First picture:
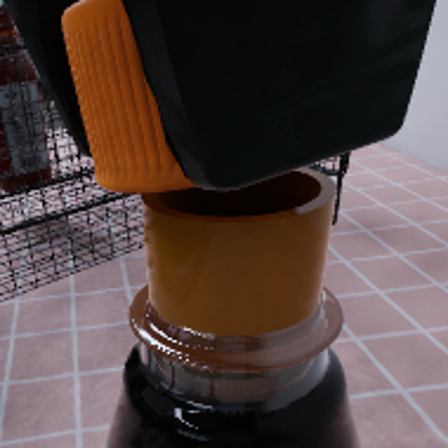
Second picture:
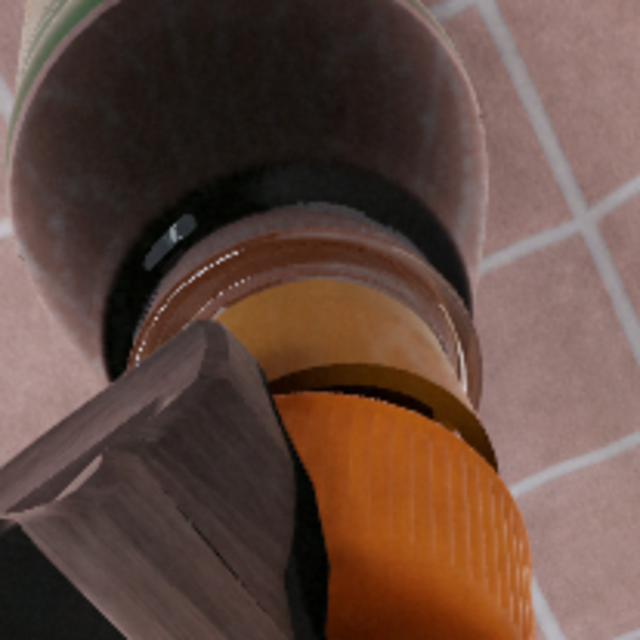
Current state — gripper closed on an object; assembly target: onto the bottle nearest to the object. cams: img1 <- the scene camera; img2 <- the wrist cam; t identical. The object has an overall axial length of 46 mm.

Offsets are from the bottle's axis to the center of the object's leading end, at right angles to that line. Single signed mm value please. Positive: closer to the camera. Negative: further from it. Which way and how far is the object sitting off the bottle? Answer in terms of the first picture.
1.8
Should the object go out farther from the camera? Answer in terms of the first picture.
Yes
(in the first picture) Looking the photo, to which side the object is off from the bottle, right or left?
Left
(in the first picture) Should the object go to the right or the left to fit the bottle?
It should go to the right.
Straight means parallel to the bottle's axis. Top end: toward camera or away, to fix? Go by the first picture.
toward
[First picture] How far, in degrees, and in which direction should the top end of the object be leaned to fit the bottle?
10° to the right
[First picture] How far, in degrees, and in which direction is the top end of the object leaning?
10° to the left
